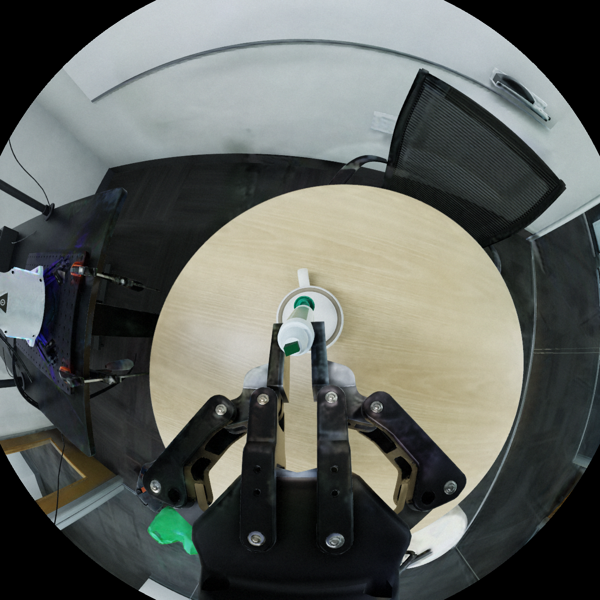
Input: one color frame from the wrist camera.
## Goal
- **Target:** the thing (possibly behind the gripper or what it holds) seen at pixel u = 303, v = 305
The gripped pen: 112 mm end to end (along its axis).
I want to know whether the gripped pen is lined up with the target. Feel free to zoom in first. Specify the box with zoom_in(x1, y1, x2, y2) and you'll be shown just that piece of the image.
zoom_in(250, 280, 350, 380)
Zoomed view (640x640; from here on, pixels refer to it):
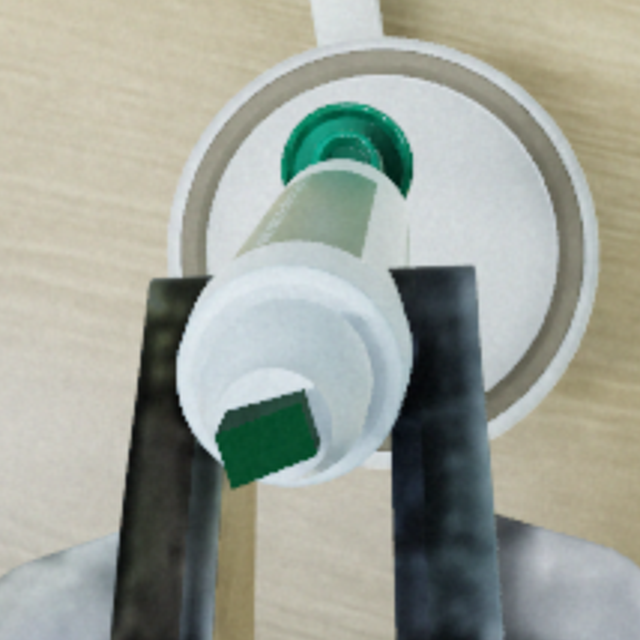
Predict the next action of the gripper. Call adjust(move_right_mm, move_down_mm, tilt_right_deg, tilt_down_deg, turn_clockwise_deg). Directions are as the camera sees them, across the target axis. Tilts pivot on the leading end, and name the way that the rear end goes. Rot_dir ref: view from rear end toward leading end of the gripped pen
adjust(0.4, -9.3, 0, -12, 0)
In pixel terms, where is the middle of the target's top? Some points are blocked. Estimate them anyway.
(345, 162)
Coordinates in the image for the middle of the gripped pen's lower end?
(341, 227)
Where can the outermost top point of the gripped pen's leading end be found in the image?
(340, 158)
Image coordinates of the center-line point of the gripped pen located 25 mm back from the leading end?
(332, 252)
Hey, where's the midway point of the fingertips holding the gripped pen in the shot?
(318, 342)
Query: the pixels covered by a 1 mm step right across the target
7.3
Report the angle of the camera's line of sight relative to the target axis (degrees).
8°
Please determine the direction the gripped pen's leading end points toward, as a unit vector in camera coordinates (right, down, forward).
[0.05, -0.05, 1.00]
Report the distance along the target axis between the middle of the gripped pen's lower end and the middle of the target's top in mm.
Hard to tell when looking along the axis: roughly 0 to 9 mm. A side view would help.
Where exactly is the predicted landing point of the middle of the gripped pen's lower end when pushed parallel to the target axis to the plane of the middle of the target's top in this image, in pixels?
(342, 230)
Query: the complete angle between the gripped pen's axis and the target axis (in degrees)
12°
